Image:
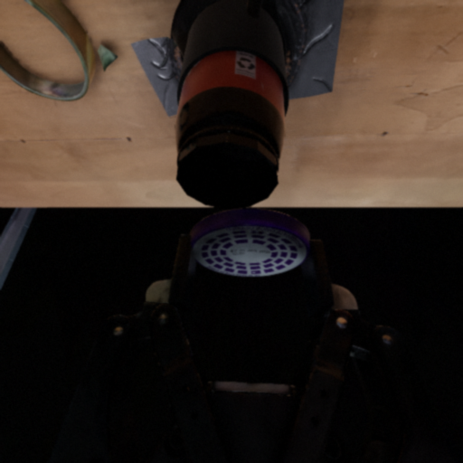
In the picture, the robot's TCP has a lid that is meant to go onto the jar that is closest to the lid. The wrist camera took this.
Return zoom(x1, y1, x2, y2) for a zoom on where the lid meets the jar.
zoom(130, 70, 410, 350)
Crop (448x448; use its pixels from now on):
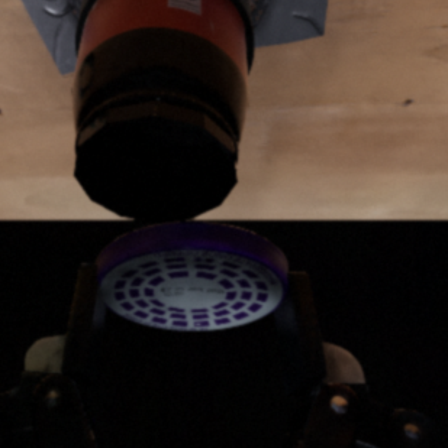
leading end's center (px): x=190, y=276
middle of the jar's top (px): x=155, y=179
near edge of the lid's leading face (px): x=196, y=220
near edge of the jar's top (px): x=153, y=115
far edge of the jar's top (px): x=156, y=223
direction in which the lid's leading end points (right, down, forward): [0.04, -0.86, 0.51]
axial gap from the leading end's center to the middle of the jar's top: 33.8 mm
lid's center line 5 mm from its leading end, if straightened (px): x=190, y=289
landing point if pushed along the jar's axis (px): x=190, y=199
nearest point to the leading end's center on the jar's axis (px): x=150, y=260
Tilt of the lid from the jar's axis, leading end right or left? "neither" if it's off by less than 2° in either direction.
neither
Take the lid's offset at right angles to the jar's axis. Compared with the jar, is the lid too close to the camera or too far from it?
Too far
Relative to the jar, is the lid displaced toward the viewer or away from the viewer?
Away from the viewer
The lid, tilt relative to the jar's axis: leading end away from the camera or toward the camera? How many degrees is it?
away, 3°
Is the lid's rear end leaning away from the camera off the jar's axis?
no
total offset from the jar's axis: 18.1 mm
